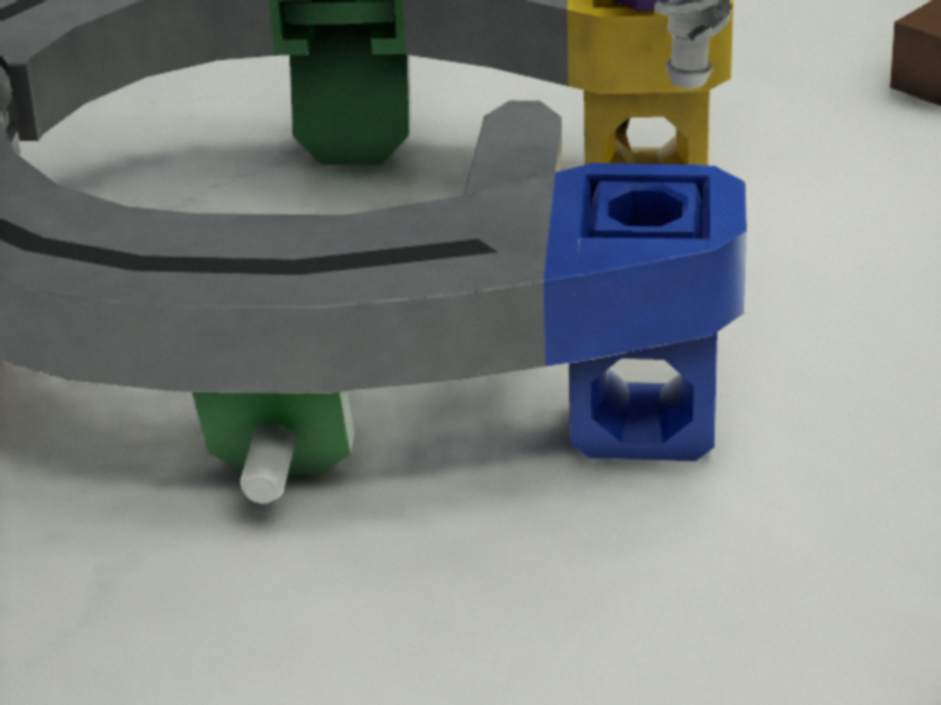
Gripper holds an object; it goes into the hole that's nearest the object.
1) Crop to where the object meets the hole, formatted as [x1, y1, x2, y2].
[491, 0, 941, 450]
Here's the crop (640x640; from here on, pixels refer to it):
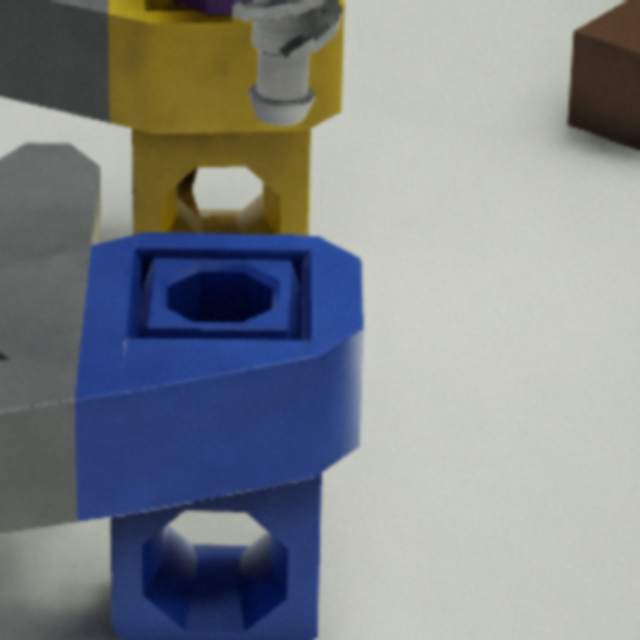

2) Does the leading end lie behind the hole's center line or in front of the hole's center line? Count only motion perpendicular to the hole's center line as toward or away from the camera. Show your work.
Leading end at [279, 117], hole at [219, 292]
Gap along the axis ≈ 25.2 mm
Pushed straight in, it lands at [276, 322]
Its miss has a component of 30.4 px toward the viewer
Scale that way ≈ 4.51 px/mm
Offset = 30.4 / 4.51 = 6.7 mm
Answer: In front

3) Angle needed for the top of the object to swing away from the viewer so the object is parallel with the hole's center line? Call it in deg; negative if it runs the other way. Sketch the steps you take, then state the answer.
Leading end at [279, 117]
10 mm back along its center line: [285, 29]
If it were straight, that would be at [281, 31]
The difference has a component of 2.5 px away from the viewer
At about 4.13 px/mm, that's 2.5 / 4.13 = 0.6 mm
Its top leans asin(0.6 / 10) = 3° that way, so its leading end points toward the viewer
Answer: -3

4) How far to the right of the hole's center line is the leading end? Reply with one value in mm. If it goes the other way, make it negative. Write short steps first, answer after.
Leading end at [279, 117], hole at [219, 292]
Gap along the axis ≈ 25.2 mm
Pushed straight in, it lands at [276, 322]
Its miss has a component of 57.3 px to the right
Scale that way ≈ 9.01 px/mm
Offset = 57.3 / 9.01 = 6.4 mm
Answer: 6.4

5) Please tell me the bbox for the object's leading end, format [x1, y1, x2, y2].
[250, 106, 309, 129]

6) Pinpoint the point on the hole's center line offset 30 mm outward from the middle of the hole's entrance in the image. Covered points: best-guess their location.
[221, 49]
